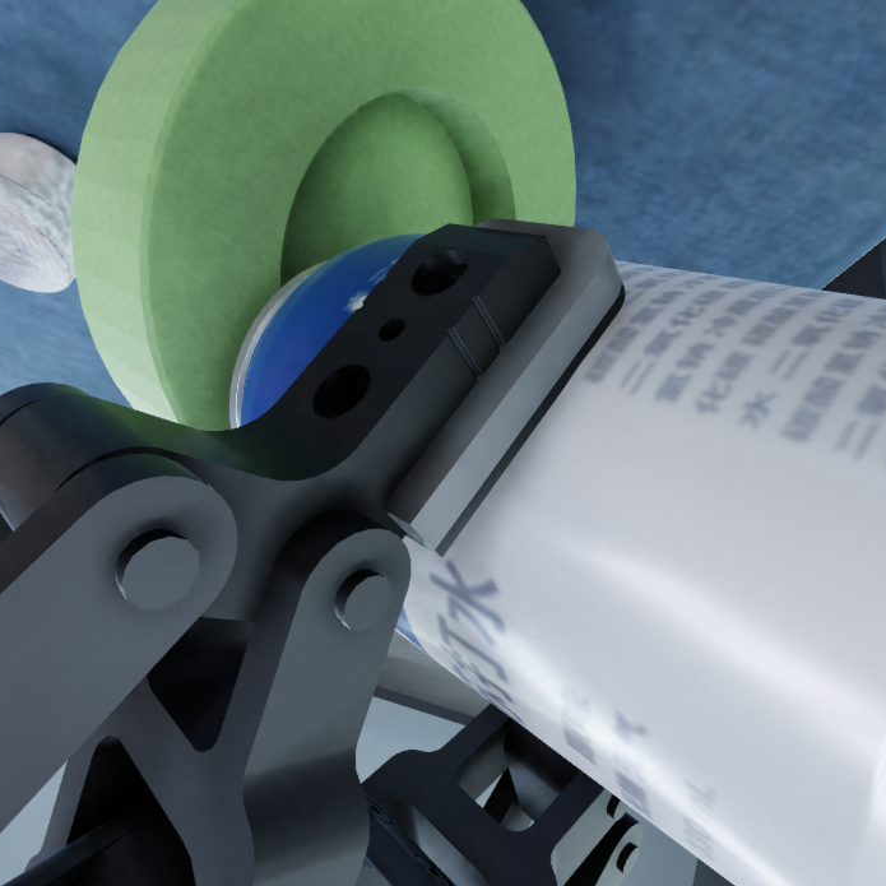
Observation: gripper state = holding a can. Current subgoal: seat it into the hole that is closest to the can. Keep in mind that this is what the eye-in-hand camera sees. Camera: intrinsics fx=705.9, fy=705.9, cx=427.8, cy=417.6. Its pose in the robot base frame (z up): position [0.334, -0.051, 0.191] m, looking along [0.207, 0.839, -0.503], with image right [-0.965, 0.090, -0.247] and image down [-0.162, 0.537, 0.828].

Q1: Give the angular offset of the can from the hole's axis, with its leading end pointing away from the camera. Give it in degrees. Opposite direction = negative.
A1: 4
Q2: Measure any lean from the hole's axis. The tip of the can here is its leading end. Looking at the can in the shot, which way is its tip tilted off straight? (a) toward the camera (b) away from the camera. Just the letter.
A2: b
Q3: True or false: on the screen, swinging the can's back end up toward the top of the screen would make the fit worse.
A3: True
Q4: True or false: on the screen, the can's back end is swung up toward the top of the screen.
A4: True
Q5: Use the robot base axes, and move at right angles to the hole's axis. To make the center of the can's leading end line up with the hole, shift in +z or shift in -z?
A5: -z
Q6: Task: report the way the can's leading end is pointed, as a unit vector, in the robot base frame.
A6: [0.84, 0.37, -0.41]
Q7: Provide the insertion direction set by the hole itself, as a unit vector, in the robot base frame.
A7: [0.86, 0.30, -0.40]
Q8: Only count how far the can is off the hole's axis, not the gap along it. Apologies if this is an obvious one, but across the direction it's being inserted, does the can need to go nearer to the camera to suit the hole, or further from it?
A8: further
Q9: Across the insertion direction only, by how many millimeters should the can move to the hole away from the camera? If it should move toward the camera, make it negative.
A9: +11.7 mm
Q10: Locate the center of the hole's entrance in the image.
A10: [415, 264]
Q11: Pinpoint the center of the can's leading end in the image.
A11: [349, 388]
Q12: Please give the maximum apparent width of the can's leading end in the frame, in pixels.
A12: 264 px
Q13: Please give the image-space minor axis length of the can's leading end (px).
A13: 204 px
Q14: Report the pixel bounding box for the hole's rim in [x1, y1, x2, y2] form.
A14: [280, 88, 515, 415]
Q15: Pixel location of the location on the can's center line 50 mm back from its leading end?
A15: [542, 469]
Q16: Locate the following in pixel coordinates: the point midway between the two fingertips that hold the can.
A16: [625, 428]
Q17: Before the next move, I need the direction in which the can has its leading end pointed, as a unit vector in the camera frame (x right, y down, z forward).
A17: [-0.67, -0.28, 0.68]
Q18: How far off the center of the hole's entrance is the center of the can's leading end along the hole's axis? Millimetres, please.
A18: 4.9 mm
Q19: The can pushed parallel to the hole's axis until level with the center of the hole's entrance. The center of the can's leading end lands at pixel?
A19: [334, 382]
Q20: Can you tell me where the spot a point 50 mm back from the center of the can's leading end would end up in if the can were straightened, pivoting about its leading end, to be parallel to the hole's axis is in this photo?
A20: [549, 479]
